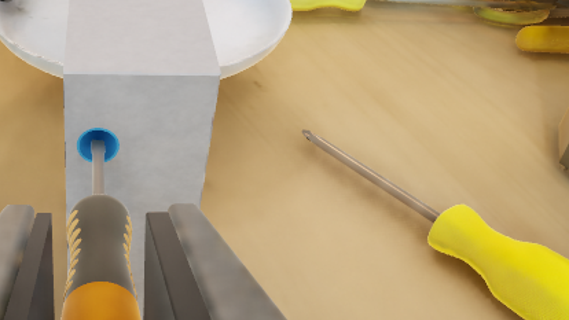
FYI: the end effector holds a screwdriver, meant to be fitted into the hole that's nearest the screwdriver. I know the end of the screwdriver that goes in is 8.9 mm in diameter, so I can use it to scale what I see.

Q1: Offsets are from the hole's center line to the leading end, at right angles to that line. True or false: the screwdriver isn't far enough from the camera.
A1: True
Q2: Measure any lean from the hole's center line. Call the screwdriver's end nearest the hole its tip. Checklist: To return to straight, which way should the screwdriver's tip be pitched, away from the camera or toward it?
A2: The tip should be pitched 11° toward the camera.
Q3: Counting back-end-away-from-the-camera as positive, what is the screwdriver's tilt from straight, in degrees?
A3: -11 degrees
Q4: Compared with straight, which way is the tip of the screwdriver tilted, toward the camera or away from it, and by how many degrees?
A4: Away from the camera, 11°
